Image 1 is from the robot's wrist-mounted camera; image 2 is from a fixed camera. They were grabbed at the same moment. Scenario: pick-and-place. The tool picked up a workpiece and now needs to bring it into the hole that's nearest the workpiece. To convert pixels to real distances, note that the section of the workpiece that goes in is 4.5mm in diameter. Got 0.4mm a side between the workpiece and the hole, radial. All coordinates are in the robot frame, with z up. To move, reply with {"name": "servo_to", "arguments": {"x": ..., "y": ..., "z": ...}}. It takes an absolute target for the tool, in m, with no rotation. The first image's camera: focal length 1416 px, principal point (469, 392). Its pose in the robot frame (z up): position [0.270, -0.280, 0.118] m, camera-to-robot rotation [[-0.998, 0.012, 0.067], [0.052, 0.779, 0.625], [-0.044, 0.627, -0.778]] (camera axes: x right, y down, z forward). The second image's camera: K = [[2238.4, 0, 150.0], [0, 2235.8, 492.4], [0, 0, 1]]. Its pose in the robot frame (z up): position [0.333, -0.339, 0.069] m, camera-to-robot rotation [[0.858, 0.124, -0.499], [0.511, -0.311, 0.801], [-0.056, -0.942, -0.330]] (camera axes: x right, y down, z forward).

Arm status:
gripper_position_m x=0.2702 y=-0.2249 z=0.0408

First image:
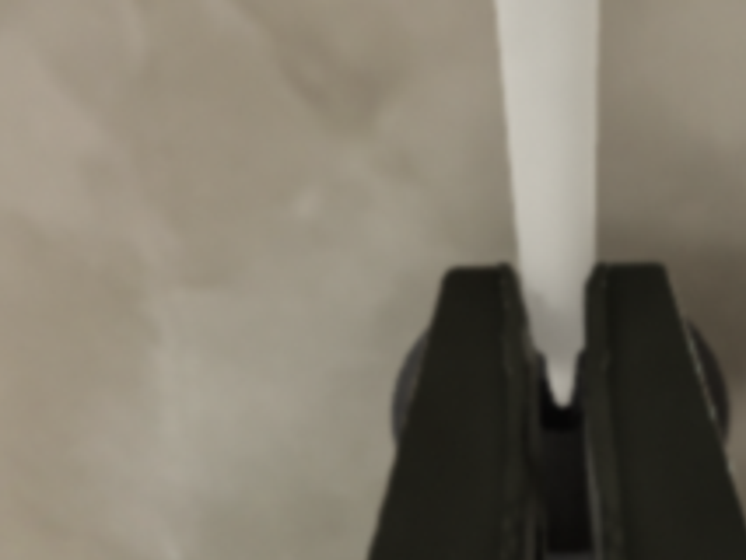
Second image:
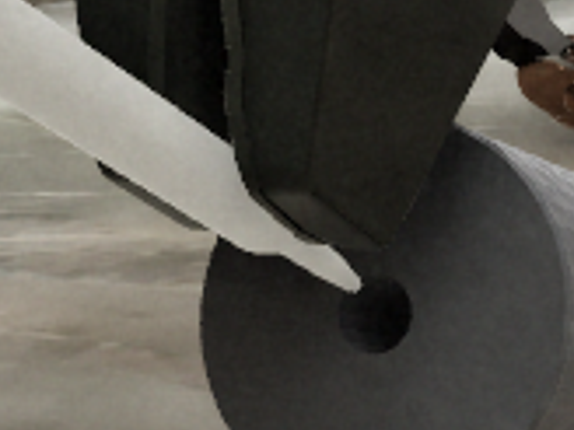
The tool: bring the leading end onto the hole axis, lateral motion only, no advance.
{"name": "servo_to", "arguments": {"x": 0.2705, "y": -0.2254, "z": 0.0392}}
